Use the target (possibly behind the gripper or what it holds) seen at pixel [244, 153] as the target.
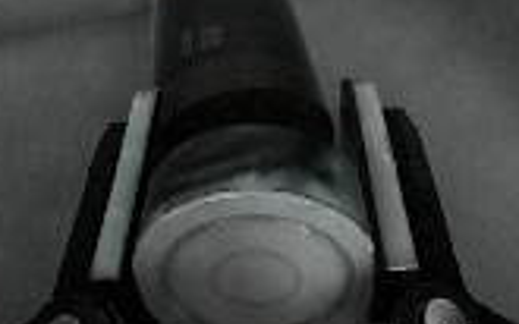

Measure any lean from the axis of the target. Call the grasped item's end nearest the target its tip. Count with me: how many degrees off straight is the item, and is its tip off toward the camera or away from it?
8 degrees, away from the camera.
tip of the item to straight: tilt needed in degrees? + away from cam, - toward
-8°
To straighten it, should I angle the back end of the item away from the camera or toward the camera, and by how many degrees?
Away from the camera, 8 degrees
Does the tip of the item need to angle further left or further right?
Further left
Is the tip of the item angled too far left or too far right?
Too far right
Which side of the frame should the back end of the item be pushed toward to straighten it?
Right
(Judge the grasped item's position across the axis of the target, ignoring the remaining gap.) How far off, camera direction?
4 mm too close to the camera.
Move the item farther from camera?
Yes
